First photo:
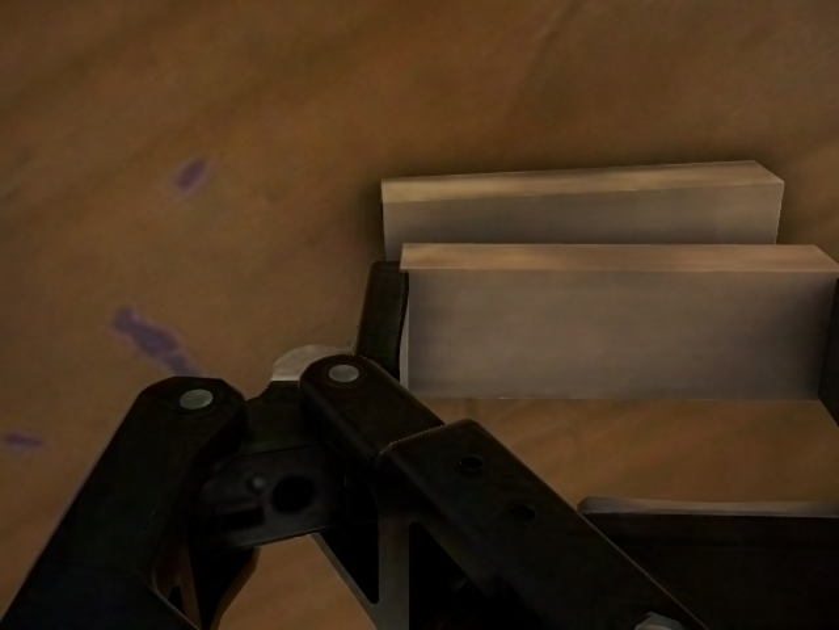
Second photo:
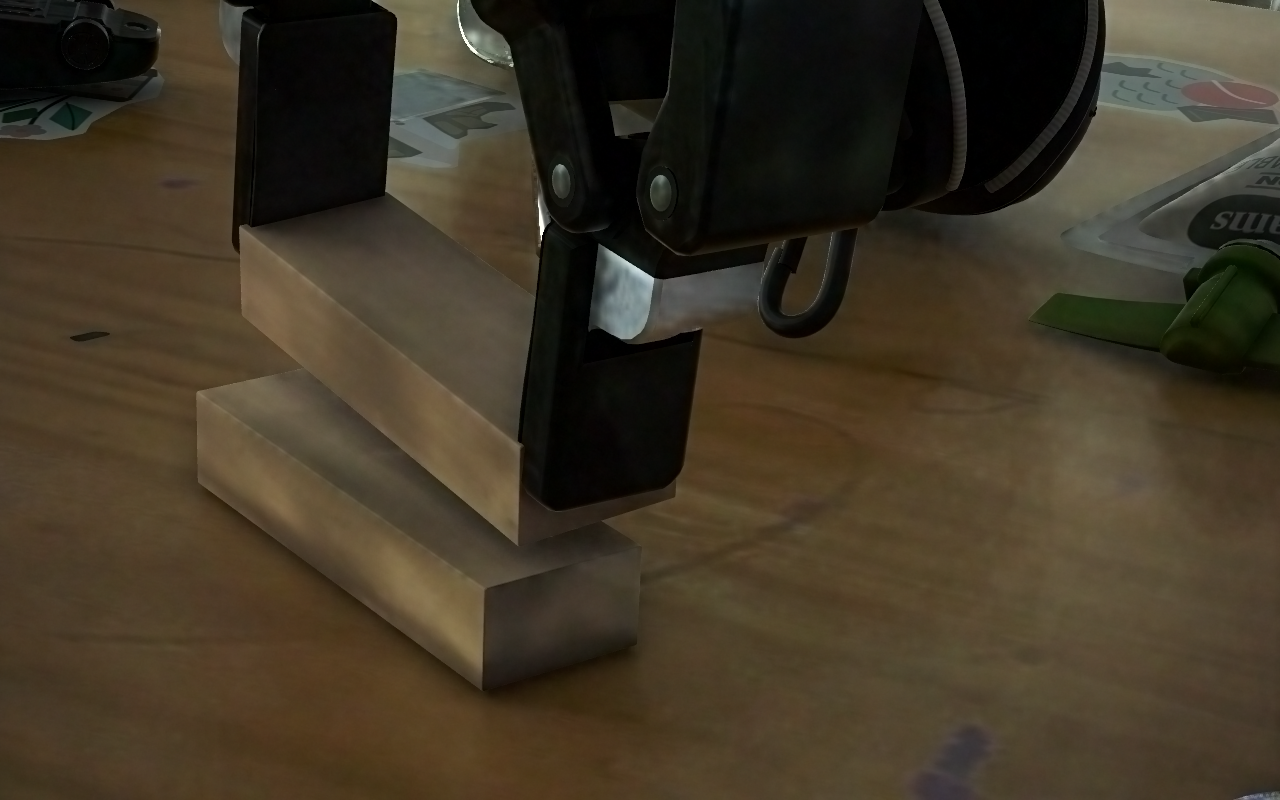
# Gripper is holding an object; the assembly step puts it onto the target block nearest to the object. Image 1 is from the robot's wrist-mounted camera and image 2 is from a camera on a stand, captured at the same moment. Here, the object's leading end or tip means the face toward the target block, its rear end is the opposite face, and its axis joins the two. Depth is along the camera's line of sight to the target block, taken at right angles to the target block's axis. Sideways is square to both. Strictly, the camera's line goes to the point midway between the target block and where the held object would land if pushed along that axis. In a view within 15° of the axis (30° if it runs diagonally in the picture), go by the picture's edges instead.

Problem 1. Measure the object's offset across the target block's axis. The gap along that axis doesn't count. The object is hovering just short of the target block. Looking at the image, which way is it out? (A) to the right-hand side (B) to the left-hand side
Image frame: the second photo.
A

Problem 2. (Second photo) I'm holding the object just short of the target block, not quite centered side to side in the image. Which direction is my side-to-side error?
Rightward.

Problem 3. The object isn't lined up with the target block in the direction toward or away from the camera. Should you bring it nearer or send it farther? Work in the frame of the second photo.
Nearer

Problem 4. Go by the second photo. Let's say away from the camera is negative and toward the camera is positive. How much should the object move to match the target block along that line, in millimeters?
+6.8 mm

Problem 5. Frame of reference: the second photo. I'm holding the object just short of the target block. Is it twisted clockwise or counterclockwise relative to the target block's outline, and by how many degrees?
Clockwise, 2 degrees.

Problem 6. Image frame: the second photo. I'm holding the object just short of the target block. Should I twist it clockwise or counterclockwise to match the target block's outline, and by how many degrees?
Counterclockwise, 2 degrees.

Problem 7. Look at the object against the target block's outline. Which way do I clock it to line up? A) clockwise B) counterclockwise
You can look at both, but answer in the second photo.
B

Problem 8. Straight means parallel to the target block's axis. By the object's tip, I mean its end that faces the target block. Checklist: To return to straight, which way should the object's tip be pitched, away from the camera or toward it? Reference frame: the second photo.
The tip should be pitched 6° toward the camera.

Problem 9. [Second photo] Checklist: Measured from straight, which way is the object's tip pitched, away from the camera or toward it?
The tip is pitched 6° away from the camera.

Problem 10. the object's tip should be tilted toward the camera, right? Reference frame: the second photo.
yes
